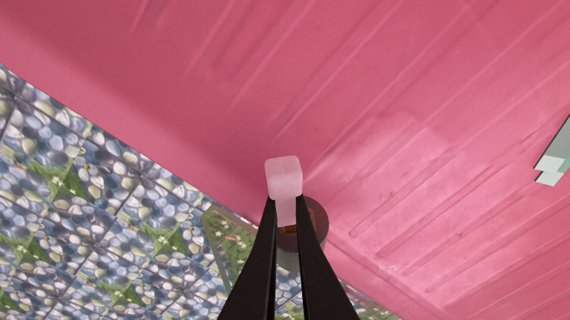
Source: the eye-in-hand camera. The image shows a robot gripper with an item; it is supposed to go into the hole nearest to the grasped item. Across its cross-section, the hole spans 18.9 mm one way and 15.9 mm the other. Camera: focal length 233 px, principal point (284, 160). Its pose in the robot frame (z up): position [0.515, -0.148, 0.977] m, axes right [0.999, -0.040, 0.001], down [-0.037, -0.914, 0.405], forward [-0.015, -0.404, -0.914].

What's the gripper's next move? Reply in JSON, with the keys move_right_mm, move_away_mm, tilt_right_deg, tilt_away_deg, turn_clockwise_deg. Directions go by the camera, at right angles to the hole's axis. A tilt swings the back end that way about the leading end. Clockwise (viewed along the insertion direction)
{"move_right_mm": 6.8, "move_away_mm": 0.6, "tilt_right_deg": 0, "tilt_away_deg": 0, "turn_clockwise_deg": 9}

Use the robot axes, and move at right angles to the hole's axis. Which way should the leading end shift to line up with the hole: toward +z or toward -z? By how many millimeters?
-z, 1 mm

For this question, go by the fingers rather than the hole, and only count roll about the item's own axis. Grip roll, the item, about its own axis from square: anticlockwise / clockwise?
anticlockwise

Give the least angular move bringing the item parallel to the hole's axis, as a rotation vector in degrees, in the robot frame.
[0, 0, 0]
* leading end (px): (286, 217)
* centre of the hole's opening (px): (296, 221)
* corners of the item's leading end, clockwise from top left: (271, 210), (296, 205), (300, 224), (274, 229)
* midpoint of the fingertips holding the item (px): (285, 195)
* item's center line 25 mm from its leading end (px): (284, 194)
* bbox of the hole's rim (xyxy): [282, 209, 312, 233]
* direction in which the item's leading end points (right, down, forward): [0.03, 0.67, 0.74]
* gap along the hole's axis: 7 mm
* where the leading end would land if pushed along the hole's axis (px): (286, 222)
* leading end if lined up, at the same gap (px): (296, 215)
